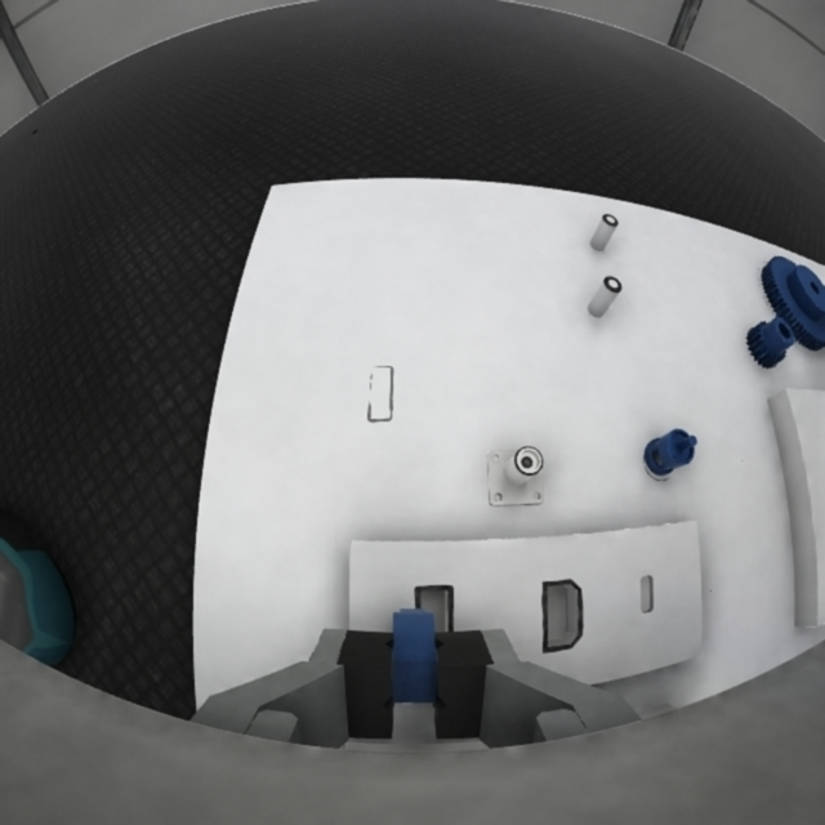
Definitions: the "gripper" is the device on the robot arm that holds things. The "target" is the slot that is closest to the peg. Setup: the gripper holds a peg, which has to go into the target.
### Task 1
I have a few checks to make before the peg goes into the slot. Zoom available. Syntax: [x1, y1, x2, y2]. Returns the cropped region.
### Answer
[320, 570, 490, 740]
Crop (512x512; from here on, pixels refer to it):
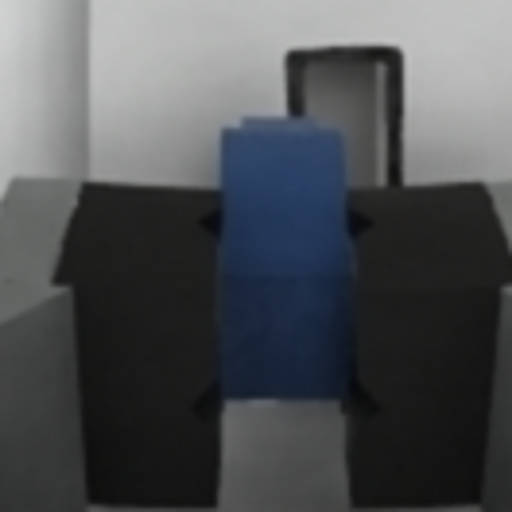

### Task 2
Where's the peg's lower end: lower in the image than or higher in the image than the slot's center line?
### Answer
Lower

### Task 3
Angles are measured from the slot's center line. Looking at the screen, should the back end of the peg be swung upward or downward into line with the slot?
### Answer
upward

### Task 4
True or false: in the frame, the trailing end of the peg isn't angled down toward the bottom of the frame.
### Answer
False

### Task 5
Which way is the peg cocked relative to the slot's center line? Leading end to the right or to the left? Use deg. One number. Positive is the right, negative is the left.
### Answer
0

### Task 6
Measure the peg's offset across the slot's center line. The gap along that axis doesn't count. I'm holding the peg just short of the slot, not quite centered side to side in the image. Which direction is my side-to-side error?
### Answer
Leftward.

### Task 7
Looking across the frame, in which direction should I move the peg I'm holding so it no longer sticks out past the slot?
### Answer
To the right.

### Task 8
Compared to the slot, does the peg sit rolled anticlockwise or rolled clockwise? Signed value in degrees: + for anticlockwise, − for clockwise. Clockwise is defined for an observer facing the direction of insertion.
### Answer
0

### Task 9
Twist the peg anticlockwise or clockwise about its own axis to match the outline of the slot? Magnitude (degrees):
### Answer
0°

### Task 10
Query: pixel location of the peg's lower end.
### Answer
[278, 217]

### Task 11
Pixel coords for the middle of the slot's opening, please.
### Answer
[345, 164]

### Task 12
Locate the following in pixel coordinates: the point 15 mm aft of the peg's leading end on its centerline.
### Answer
[282, 281]

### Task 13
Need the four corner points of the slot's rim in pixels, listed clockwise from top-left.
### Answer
[304, 62], [387, 61], [386, 262], [303, 263]

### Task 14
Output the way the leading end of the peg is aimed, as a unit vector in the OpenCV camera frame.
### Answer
[-0.02, 0.23, 0.97]

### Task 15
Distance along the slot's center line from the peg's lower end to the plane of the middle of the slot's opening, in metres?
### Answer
Unclear from nearly end-on: roughly 0.002 to 0.014 m. A look from the side would help.

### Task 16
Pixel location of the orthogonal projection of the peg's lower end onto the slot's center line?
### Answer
[353, 180]

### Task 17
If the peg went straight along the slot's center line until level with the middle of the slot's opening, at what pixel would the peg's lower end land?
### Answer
[276, 198]
